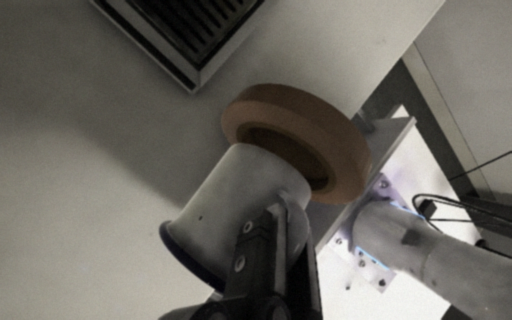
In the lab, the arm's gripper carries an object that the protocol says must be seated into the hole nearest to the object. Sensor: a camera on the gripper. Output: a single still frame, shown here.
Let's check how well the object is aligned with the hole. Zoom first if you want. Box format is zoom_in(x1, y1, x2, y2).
zoom_in(120, 40, 360, 280)
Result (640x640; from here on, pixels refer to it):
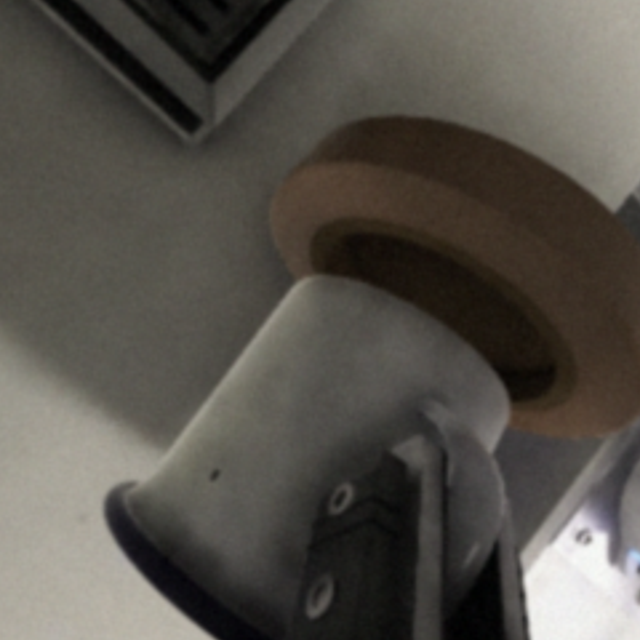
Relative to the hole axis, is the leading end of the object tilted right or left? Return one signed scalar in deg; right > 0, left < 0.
-1.3
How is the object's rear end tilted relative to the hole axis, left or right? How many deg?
1.3 degrees right
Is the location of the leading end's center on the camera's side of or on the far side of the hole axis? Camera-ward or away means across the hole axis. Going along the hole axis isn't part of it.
Far side
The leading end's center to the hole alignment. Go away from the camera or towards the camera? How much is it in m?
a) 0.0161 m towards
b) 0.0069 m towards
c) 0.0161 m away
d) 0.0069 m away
b
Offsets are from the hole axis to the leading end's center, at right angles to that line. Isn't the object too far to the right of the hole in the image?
No
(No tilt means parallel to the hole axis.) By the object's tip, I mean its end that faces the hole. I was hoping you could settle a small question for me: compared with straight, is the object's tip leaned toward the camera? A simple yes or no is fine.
Yes
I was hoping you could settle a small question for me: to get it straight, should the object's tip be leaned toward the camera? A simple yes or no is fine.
No
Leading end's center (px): [400, 347]
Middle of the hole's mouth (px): [428, 326]
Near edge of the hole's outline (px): [468, 268]
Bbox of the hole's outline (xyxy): [323, 232, 556, 401]
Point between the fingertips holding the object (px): [426, 484]
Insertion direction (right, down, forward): [0.54, -0.76, 0.35]
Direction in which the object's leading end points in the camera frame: [0.53, -0.79, 0.32]
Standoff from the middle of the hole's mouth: 0.0087 m
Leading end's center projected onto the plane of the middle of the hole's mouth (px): [413, 327]
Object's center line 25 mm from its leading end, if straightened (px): [359, 409]
